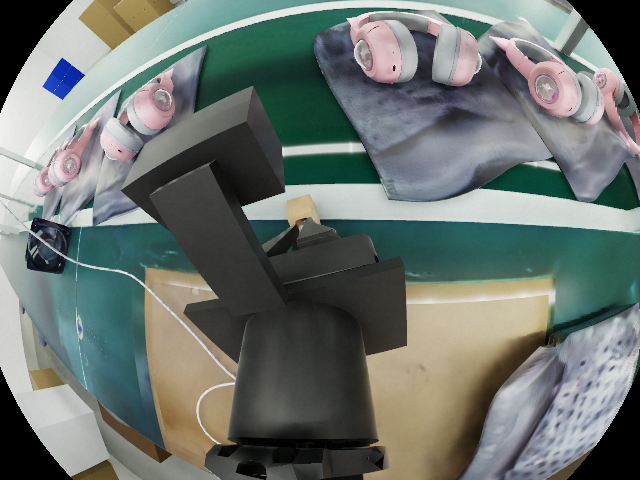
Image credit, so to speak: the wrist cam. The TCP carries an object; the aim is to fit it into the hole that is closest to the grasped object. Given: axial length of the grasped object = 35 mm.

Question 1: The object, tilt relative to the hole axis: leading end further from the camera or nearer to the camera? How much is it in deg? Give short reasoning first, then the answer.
If it were straight, the object would be seen about 40° from end-on
It's seen about 45° from end-on
Its tail end leans 45 - 40 = 5° further from the camera, so its leading end points nearer to the camera
So: nearer, 5 degrees

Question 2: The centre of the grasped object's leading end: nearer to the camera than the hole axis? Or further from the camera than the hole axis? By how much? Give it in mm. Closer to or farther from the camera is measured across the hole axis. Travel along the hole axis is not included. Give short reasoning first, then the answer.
Leading end at [305, 221], hole at [302, 221]
Gap along the axis ≈ 3.8 mm
Pushed straight in, it lands at [305, 218]
Its miss has a component of 3.1 px nearer to the camera
Scale that way ≈ 0.88 px/mm
Offset = 3.1 / 0.88 = 3.5 mm
So: nearer, 3.5 mm

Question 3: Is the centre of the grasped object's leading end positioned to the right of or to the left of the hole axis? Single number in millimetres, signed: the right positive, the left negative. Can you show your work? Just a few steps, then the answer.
Leading end at [305, 221], hole at [302, 221]
Gap along the axis ≈ 3.8 mm
Pushed straight in, it lands at [305, 218]
Its miss has a component of 3.0 px to the right
Scale that way ≈ 1.14 px/mm
Offset = 3.0 / 1.14 = 2.6 mm
So: 2.6

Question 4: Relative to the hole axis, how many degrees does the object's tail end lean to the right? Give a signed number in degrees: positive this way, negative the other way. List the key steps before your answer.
Leading end at [305, 221]
10 mm back along its center line: [306, 229]
If it were straight, that would be at [306, 229]
The difference has a component of 0.0 px to the left
At about 1.21 px/mm, that's 0.0 / 1.21 = 0.0 mm
Its tail end leans asin(0.0 / 10) = 0° that way
So: 0

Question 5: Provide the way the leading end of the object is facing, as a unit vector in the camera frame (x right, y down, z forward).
[-0.11, -0.76, 0.64]

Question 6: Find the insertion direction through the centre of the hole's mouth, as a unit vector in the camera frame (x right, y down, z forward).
[-0.11, -0.70, 0.71]

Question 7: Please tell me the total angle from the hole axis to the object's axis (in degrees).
5 degrees
